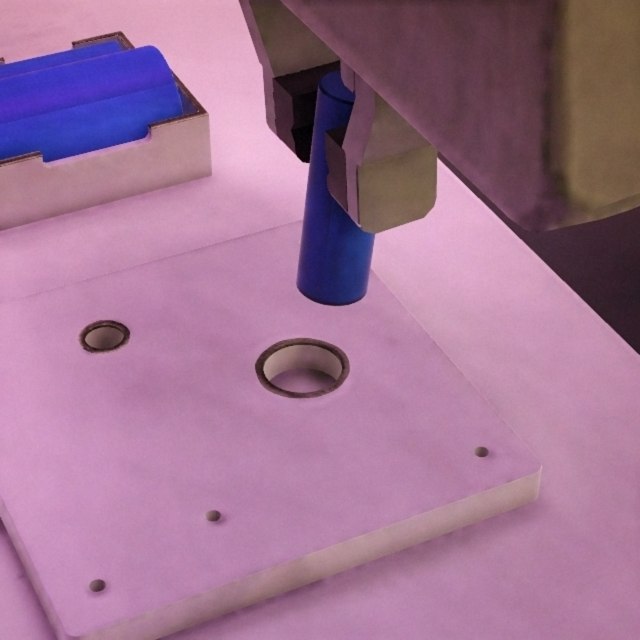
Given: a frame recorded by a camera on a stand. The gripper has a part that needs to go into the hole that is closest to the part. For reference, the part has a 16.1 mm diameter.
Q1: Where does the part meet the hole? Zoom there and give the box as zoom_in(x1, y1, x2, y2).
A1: zoom_in(170, 150, 550, 530)
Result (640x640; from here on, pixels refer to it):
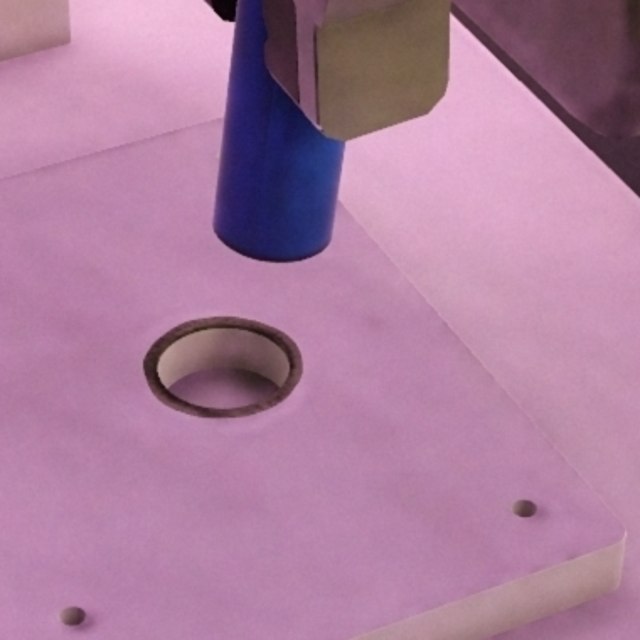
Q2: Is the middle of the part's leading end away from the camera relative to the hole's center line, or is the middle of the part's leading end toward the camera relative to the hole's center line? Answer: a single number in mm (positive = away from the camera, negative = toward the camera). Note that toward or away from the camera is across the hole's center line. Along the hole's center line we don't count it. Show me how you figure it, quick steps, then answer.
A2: Lower end at (272, 231), hole at (223, 365)
Gap along the axis ≈ 29.5 mm
Pushed straight in, it lands at (272, 402)
Its miss has a component of 37.3 px toward the camera
Scale that way ≈ 4.63 px/mm
Offset = 37.3 / 4.63 = 8.1 mm
So: -8.1
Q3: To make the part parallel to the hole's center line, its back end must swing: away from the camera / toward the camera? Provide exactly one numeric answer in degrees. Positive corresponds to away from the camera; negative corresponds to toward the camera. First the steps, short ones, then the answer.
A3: Lower end at (272, 231)
10 mm back along its center line: (280, 166)
If it were straight, that would be at (272, 169)
The difference has a component of 2.8 px away from the camera
At about 4.5 px/mm, that's 2.8 / 4.5 = 0.6 mm
Its back end leans asin(0.6 / 10) = 3° that way, so its lower end points toward the camera
So: -3
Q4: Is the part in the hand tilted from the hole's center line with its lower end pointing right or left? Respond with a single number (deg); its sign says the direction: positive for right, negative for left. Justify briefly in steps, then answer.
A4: Lower end at (272, 231)
10 mm back along its center line: (280, 166)
If it were straight, that would be at (272, 169)
The difference has a component of 8.2 px right
At about 7.75 px/mm, that's 8.2 / 7.75 = 1.1 mm
Its back end leans asin(1.1 / 10) = 6° that way, so its lower end points left
So: -6
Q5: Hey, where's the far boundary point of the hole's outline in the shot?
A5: (223, 323)
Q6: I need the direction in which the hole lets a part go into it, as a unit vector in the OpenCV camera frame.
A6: [0.00, 0.79, 0.61]
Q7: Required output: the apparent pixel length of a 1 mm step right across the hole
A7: 7.1
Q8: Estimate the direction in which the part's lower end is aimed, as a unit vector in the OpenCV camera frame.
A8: [-0.10, 0.82, 0.56]
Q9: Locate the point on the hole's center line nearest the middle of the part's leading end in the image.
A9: (221, 195)
